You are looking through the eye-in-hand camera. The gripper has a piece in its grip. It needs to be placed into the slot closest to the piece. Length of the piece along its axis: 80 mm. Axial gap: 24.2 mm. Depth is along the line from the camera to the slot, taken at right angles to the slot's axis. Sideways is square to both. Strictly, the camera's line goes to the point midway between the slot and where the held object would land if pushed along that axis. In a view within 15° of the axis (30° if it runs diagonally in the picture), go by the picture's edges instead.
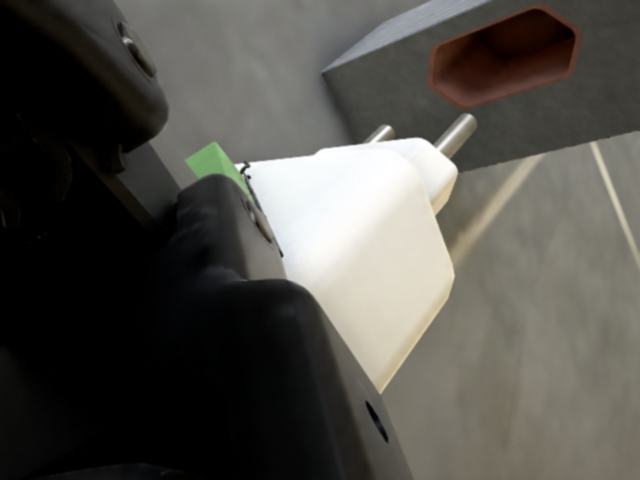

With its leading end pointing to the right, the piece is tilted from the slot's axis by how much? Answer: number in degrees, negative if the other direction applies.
1
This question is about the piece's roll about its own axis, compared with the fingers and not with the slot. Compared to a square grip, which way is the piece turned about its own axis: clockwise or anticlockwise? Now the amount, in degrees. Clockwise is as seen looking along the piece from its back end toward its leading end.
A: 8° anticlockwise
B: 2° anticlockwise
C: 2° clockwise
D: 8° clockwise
D
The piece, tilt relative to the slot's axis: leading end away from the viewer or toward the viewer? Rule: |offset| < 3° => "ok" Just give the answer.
ok
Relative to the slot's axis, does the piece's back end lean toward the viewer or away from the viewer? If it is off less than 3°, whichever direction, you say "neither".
neither
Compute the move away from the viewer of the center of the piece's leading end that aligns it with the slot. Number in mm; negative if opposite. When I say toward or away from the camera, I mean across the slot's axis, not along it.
-6.0
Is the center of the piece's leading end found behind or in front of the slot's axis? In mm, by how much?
6.0 mm behind
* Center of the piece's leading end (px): (425, 128)
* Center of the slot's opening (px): (498, 60)
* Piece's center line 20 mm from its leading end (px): (373, 181)
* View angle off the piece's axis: 40°
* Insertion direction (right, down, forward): [0.53, -0.57, 0.63]
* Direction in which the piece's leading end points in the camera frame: [0.54, -0.56, 0.62]
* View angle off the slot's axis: 32°
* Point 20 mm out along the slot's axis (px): (458, 104)
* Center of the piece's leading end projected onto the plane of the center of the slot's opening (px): (475, 74)
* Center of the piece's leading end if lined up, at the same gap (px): (449, 114)
